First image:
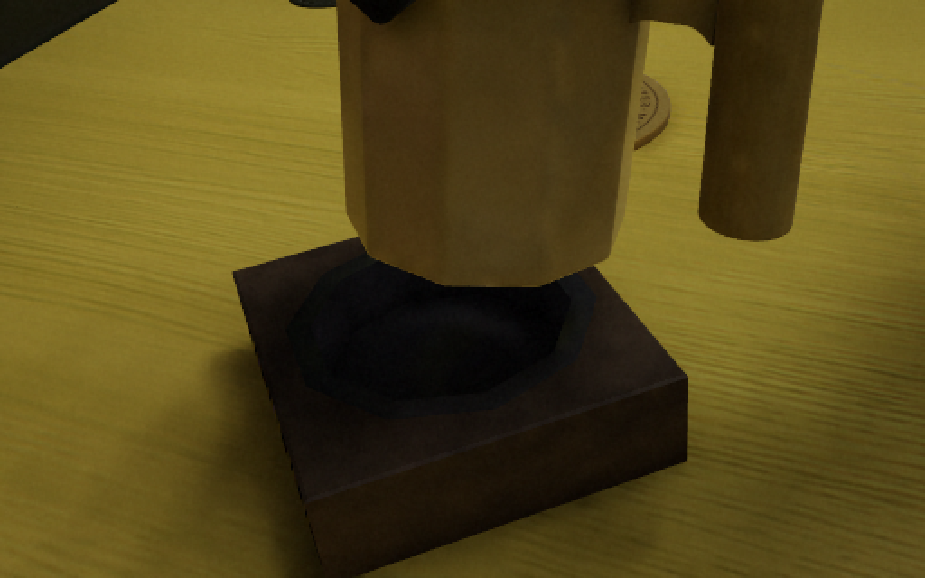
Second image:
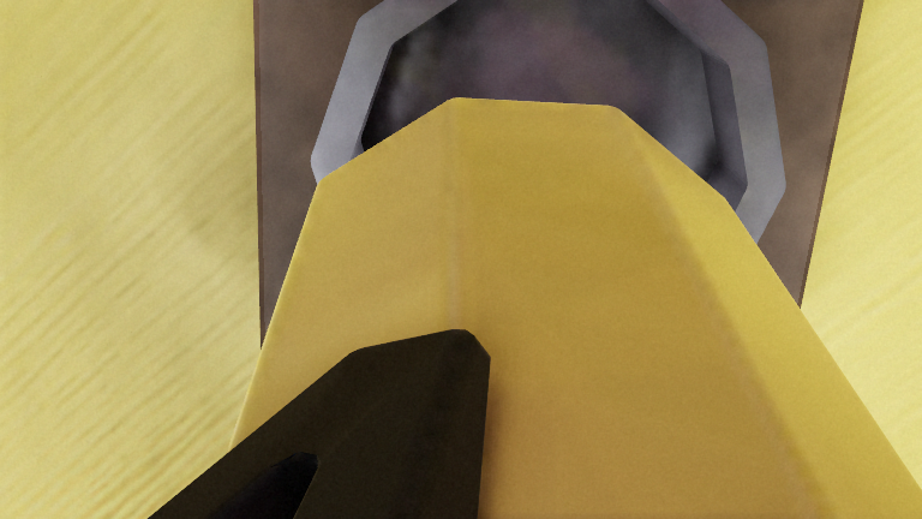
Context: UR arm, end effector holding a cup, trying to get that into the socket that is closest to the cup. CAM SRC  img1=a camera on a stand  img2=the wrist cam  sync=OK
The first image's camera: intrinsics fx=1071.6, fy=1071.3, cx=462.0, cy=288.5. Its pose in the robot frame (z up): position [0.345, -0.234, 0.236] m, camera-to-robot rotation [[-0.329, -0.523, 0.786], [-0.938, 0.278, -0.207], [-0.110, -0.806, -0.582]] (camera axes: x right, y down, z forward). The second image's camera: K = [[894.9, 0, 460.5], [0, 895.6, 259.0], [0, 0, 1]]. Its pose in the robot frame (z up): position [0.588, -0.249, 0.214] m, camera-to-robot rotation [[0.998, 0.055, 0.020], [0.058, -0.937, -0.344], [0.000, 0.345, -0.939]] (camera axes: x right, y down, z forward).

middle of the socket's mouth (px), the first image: [440, 313]
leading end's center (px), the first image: [485, 220]
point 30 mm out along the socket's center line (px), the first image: [428, 234]
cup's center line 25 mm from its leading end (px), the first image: [488, 141]
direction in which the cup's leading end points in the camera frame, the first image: [-0.03, 0.85, 0.52]
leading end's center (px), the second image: [511, 308]
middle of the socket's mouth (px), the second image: [549, 174]
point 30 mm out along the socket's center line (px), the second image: [565, 218]
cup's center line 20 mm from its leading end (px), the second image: [519, 376]
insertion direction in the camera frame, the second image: [0.00, -0.34, 0.94]
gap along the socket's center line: 35 mm
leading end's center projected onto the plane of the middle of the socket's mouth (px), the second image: [502, 244]
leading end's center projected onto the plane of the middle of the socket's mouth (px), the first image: [496, 313]

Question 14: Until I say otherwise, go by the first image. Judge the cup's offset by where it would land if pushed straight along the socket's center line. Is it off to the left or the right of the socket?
right

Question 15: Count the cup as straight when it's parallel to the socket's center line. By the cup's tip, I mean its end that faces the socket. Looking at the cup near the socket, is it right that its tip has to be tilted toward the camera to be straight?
No

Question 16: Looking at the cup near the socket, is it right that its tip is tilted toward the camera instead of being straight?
Yes

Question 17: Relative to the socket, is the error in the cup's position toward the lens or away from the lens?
Toward the lens

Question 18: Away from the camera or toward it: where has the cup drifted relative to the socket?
Toward it

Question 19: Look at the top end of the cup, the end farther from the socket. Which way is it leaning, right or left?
Right

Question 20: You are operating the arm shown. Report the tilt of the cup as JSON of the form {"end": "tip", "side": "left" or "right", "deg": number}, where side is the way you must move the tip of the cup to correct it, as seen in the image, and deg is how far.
{"end": "tip", "side": "right", "deg": 8}
